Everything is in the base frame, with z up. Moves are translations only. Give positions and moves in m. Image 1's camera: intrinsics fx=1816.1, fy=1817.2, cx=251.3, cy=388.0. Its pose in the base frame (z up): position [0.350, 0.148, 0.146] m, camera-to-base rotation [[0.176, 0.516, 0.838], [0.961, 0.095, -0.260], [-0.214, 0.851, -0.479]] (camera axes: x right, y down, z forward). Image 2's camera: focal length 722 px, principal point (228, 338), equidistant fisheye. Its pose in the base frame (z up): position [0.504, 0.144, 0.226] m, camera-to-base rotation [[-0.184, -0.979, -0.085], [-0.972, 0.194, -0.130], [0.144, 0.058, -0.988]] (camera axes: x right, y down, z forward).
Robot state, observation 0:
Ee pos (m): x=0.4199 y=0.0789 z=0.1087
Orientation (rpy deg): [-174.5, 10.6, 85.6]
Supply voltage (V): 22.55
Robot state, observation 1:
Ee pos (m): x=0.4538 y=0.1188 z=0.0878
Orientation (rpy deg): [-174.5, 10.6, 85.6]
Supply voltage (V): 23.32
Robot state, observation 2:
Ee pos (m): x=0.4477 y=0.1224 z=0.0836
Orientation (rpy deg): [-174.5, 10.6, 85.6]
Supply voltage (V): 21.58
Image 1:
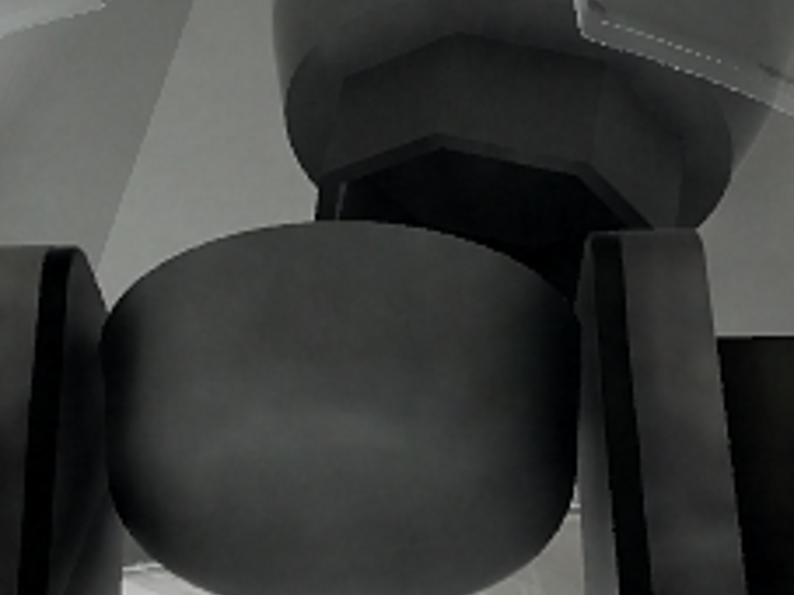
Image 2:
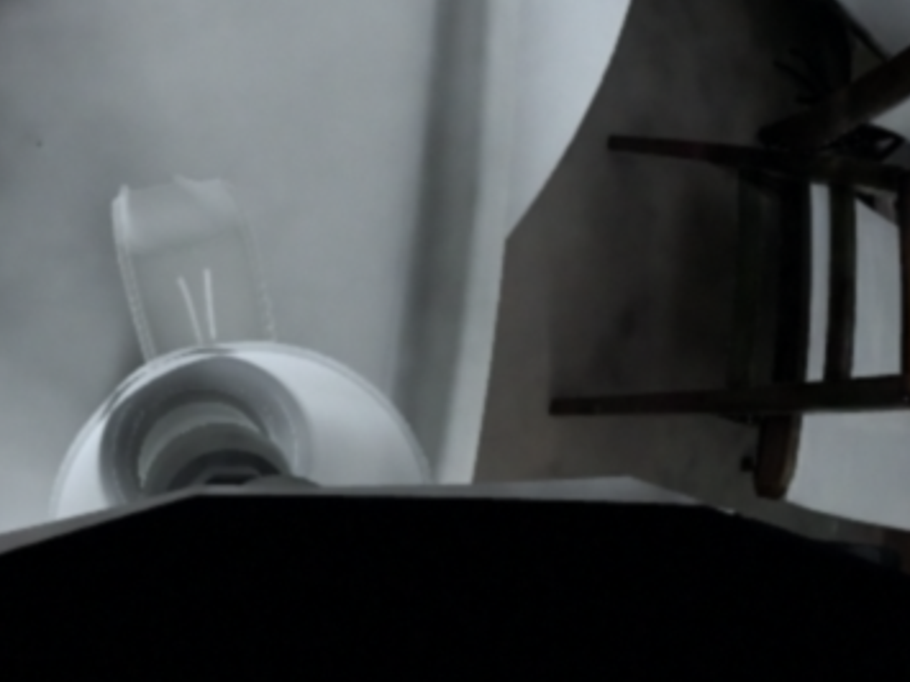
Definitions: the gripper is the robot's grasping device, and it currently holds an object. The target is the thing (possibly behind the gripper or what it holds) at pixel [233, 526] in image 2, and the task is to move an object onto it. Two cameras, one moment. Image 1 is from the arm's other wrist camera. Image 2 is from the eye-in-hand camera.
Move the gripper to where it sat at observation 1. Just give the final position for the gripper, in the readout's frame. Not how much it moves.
x=0.4538 y=0.1188 z=0.0878
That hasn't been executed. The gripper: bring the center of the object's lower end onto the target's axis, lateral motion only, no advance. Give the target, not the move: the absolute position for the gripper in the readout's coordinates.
x=0.4503 y=0.1297 z=0.0836
